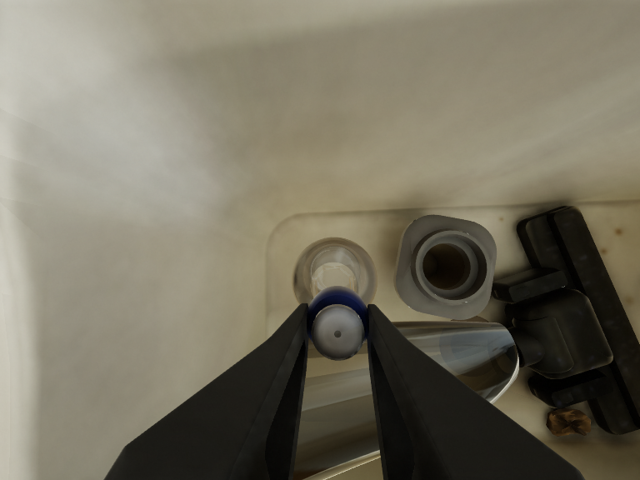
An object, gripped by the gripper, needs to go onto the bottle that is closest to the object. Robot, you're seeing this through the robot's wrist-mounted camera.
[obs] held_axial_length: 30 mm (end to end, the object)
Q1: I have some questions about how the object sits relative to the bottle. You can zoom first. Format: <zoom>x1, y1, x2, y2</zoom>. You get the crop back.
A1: <zoom>240, 230, 400, 390</zoom>
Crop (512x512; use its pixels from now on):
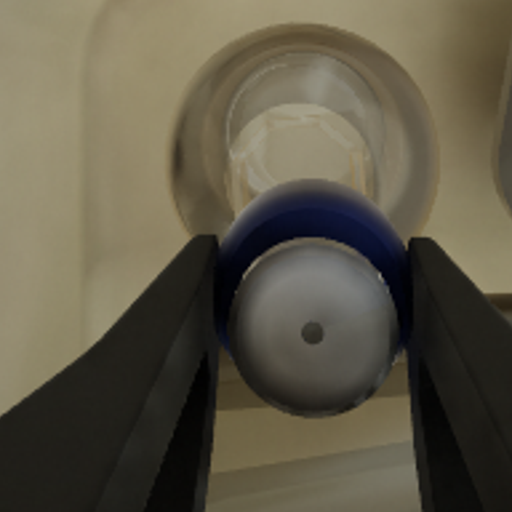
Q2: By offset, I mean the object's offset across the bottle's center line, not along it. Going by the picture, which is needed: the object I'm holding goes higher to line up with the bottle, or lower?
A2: higher
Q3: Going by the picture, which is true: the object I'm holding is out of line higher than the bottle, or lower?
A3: lower
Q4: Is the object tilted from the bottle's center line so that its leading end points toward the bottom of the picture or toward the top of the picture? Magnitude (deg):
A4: 0°
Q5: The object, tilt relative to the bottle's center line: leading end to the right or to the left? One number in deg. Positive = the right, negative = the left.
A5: 0
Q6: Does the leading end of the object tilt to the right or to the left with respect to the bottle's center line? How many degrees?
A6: 0°
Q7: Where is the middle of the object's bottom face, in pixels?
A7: (312, 272)
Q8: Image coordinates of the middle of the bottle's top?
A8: (298, 185)
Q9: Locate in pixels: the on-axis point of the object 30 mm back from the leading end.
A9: (312, 333)
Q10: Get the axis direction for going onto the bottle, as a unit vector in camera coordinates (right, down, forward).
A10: [0.06, 0.08, 1.00]
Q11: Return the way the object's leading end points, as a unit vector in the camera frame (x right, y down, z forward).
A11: [0.07, 0.07, 1.00]
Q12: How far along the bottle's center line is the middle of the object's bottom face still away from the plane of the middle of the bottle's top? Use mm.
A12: Can't tell exactly when looking along the axis: about 0 to 10 mm. A look from the side would settle it.
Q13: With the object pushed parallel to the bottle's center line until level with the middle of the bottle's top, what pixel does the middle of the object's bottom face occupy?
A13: (312, 265)
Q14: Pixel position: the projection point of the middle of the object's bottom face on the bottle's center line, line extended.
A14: (298, 189)
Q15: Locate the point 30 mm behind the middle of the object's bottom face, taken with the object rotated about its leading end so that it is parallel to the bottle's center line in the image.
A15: (314, 330)
